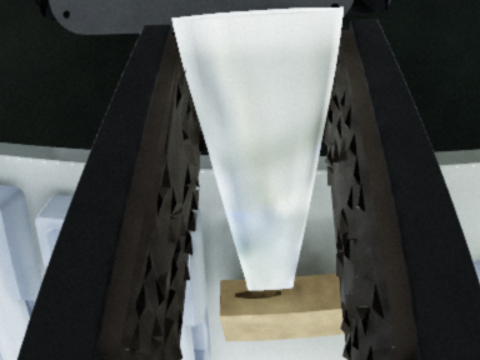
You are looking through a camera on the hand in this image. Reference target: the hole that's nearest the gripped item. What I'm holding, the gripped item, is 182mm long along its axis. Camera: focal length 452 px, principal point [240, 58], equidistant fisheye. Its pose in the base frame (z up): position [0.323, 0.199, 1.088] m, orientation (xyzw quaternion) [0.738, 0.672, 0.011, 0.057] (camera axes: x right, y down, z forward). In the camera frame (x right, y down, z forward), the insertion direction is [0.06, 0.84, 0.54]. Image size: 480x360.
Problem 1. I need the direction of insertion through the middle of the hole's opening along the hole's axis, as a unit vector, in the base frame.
[0.89, -0.05, -0.46]
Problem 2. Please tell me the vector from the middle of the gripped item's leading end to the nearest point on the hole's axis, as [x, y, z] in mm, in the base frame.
[-0.4, -6.0, -0.1]
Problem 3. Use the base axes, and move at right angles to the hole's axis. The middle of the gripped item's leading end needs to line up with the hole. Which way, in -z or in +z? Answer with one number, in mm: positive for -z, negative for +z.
0.1
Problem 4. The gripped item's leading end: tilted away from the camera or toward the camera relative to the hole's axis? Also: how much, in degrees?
away, 18°
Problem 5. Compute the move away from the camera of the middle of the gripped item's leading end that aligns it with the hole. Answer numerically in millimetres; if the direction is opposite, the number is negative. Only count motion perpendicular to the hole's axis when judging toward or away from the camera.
0.4
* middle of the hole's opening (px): [258, 294]
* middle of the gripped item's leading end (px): [270, 288]
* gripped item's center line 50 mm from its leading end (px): [269, 266]
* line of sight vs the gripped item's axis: 10°
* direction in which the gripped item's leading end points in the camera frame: [0.07, 0.63, 0.77]
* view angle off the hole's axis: 27°
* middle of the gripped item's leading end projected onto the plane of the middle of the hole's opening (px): [270, 294]
